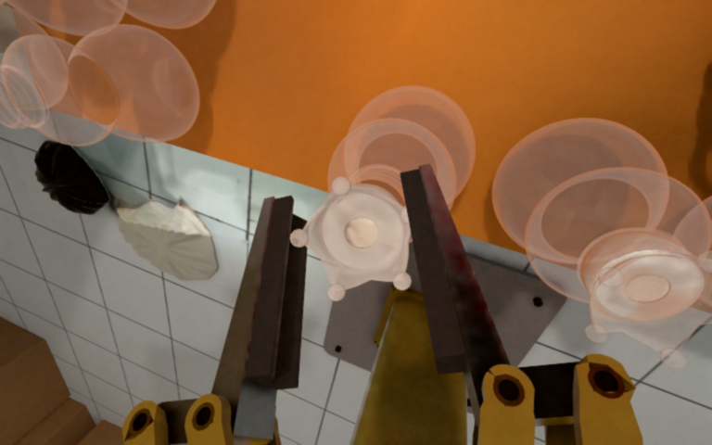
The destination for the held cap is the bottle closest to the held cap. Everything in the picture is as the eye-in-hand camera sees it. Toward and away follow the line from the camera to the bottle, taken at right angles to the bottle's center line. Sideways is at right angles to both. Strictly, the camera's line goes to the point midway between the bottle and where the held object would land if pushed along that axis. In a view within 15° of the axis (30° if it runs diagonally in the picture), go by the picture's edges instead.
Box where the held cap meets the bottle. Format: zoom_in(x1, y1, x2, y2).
zoom_in(280, 140, 450, 310)
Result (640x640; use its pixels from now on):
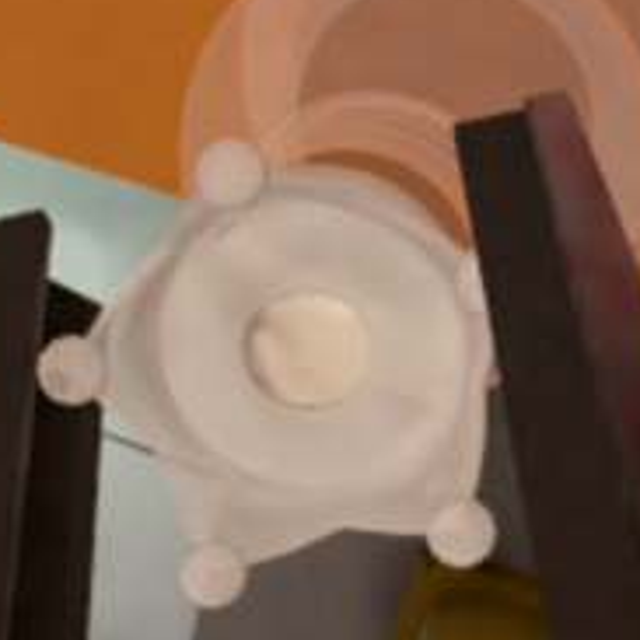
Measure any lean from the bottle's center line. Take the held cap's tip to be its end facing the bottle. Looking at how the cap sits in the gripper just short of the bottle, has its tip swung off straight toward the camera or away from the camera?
Its tip has swung 14° away from the camera.
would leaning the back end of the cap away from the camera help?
yes
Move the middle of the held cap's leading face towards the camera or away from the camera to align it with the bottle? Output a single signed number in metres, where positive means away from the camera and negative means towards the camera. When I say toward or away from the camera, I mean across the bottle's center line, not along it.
-0.0046
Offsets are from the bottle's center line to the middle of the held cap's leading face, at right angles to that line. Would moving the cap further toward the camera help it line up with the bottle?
Yes
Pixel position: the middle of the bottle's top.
(351,270)
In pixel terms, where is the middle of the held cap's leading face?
(319,313)
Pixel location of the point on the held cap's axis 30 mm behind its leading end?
(289,397)
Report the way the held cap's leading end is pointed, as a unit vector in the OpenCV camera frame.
[0.13, -0.29, 0.95]
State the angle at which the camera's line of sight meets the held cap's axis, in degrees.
18 deg
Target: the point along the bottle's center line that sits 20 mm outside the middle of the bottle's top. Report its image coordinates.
(309,340)
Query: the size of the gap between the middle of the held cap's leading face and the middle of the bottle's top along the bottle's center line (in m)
0.0061 m
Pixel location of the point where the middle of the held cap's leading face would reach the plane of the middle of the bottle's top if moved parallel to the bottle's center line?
(331,293)
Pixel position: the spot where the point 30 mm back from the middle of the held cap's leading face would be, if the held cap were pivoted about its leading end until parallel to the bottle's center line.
(242,437)
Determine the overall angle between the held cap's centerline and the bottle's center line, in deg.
14 deg
